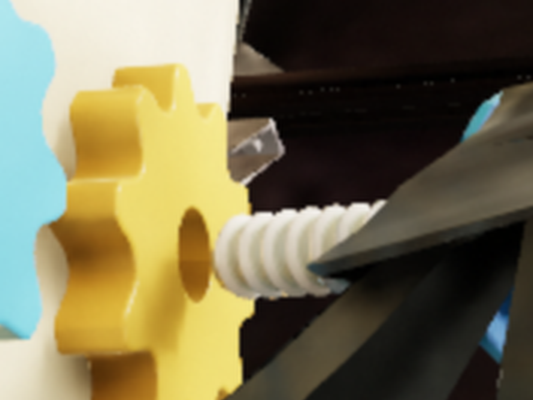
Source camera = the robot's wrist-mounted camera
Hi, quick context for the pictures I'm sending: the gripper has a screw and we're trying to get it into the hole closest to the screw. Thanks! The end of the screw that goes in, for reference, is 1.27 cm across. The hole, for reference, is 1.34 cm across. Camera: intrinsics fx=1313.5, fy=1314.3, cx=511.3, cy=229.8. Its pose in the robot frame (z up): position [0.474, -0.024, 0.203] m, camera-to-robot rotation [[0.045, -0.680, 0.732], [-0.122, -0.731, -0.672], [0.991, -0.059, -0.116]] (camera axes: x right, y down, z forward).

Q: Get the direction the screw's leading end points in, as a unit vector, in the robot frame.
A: [0.28, -0.28, -0.92]

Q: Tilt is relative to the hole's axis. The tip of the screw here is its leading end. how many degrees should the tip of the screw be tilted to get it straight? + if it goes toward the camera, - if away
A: +23°

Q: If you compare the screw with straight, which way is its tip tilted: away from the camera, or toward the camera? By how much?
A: Away from the camera, 23 degrees

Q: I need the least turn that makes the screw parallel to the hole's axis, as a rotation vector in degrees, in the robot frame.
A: [17, 17, 0]

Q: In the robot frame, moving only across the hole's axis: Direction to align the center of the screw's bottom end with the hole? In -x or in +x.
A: +x

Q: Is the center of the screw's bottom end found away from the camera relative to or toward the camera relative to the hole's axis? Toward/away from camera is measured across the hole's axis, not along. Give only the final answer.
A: toward

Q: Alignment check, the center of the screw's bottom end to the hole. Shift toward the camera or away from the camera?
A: away

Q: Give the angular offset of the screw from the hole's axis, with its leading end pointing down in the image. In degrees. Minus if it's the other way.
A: 1

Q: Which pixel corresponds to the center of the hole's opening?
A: (195, 254)

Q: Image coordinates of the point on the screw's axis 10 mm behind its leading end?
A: (291, 249)

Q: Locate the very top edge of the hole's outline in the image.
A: (192, 206)

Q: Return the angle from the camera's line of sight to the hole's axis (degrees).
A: 70 deg

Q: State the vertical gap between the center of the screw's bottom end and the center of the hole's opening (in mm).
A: 7 mm

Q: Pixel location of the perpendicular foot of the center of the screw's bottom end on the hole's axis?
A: (244, 251)

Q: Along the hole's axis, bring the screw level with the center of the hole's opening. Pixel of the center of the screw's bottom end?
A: (185, 256)
